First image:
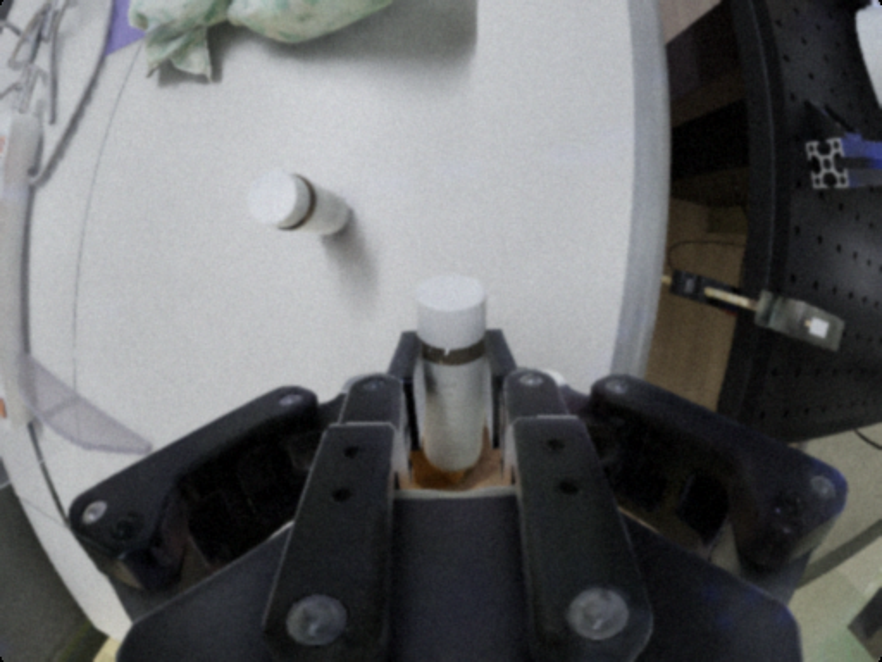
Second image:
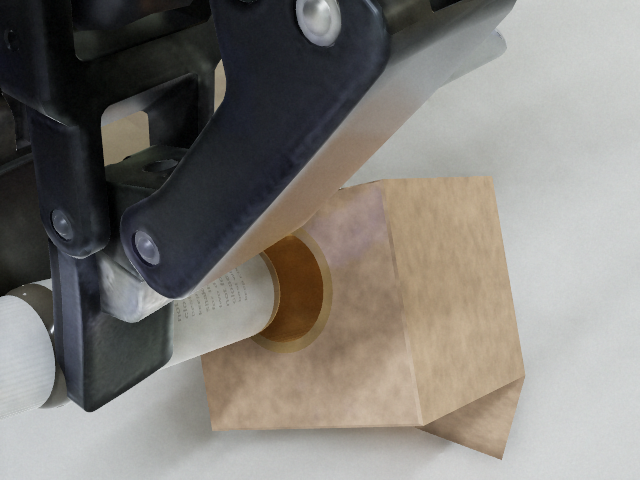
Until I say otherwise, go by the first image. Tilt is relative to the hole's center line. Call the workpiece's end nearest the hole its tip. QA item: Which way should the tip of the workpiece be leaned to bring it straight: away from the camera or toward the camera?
The tip should be leaned 4° away from the camera.

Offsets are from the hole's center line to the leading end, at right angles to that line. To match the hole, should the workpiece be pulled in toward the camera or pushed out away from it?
Pulled in

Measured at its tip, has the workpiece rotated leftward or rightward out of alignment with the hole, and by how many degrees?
Rightward, 2°

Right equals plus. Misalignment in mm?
7 mm
